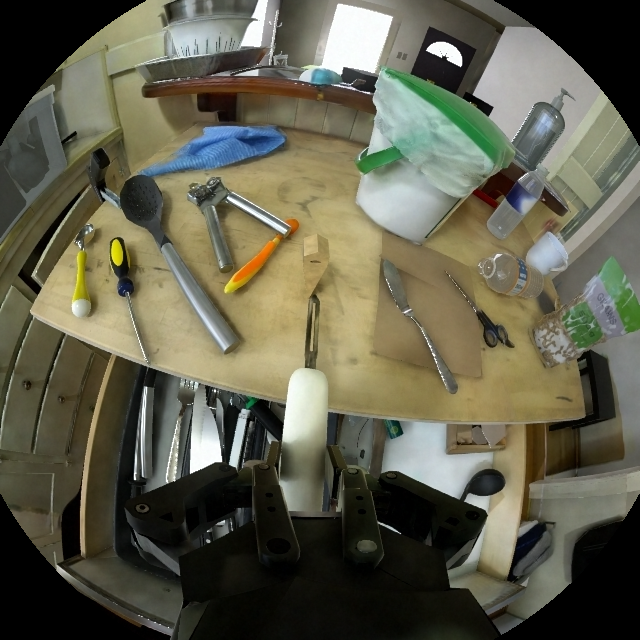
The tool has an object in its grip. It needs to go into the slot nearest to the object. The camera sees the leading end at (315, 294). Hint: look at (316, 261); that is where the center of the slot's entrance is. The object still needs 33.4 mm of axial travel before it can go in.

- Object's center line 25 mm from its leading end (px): (312, 318)
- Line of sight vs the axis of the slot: 50°
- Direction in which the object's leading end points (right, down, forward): [0.06, -0.85, 0.52]
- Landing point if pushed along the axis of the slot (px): (313, 264)

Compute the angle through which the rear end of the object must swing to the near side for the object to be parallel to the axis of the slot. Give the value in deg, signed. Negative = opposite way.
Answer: -5

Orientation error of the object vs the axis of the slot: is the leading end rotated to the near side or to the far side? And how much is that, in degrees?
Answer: 5° to the far side

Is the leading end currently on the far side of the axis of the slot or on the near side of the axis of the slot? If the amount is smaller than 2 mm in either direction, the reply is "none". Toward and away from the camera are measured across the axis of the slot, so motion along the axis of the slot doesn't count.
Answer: Far side

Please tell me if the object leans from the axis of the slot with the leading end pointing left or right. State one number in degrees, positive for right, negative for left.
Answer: 6

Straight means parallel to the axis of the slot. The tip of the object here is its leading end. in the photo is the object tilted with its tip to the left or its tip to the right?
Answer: right
